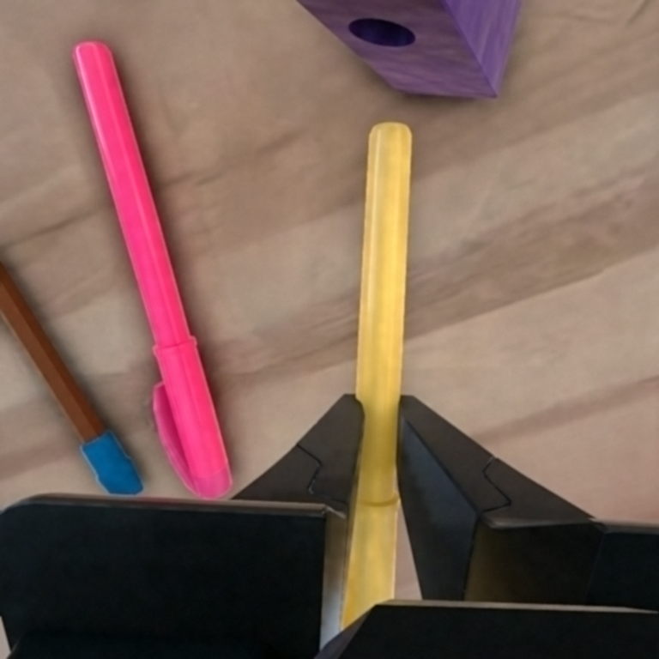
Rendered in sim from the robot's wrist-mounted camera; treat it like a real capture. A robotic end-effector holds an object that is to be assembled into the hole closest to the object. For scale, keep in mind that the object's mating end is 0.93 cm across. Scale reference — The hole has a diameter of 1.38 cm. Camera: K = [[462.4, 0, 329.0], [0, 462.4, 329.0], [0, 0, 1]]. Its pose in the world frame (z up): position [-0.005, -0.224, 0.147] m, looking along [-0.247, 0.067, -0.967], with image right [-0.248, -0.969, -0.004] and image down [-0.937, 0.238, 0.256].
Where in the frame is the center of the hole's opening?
(381, 33)

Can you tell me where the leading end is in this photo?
(390, 128)

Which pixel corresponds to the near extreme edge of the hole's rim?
(383, 19)

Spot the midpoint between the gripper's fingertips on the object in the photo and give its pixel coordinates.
(375, 415)

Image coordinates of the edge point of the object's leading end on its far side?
(389, 135)

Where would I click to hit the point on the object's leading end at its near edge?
(392, 121)

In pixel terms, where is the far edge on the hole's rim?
(380, 45)

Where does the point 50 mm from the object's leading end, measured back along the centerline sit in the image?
(379, 356)

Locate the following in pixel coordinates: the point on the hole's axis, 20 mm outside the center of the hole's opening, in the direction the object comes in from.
(361, 138)

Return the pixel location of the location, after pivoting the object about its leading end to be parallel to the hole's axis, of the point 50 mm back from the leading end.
(346, 345)

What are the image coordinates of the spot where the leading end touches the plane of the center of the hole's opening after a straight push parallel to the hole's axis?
(407, 44)

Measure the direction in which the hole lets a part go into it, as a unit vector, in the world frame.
[0.91, -0.42, 0.00]

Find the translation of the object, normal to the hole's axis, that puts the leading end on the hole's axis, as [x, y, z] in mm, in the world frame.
[2.5, 5.4, 3.2]

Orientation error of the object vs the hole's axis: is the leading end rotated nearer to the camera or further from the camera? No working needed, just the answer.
further

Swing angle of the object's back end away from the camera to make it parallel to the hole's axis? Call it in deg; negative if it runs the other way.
9

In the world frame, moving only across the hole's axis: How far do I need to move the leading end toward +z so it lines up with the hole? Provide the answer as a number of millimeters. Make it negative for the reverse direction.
3.2

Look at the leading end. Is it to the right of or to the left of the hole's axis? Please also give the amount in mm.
right, 5.7 mm

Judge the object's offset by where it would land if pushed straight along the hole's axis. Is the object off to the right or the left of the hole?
It's off to the right.

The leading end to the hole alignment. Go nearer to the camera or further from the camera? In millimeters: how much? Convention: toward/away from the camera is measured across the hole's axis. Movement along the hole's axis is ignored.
nearer, 3.5 mm
